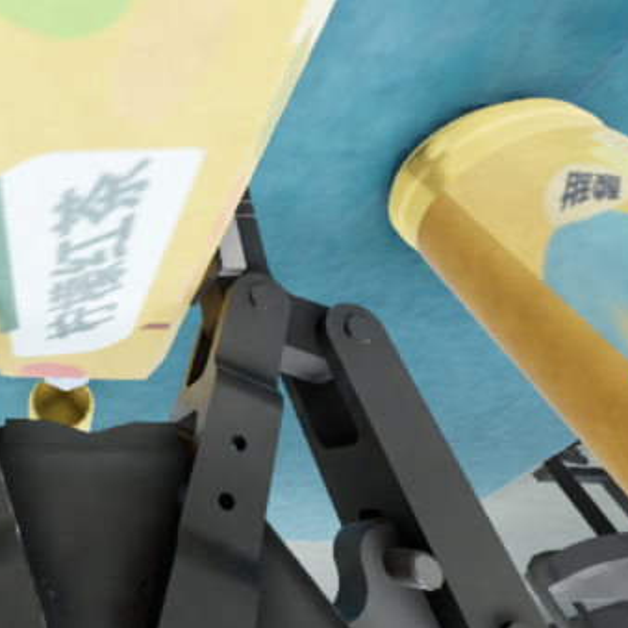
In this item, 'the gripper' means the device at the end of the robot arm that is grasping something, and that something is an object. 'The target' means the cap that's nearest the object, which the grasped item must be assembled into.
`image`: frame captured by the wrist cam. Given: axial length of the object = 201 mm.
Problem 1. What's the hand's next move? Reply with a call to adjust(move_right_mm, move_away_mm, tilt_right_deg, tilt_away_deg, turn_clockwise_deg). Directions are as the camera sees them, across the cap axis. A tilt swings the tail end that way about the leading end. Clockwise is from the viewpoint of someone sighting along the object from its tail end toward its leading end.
adjust(-0.7, -3.3, 0, 11, 0)

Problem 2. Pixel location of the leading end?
(66, 362)

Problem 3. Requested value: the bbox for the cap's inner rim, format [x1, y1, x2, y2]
[33, 375, 89, 427]

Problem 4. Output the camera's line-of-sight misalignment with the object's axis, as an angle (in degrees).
24

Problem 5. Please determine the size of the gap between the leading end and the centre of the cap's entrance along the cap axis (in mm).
24.2

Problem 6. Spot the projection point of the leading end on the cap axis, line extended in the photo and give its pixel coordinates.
(64, 369)

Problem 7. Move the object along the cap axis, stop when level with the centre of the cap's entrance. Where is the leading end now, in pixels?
(63, 394)

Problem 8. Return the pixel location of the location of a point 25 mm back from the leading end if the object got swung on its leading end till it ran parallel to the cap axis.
(70, 325)
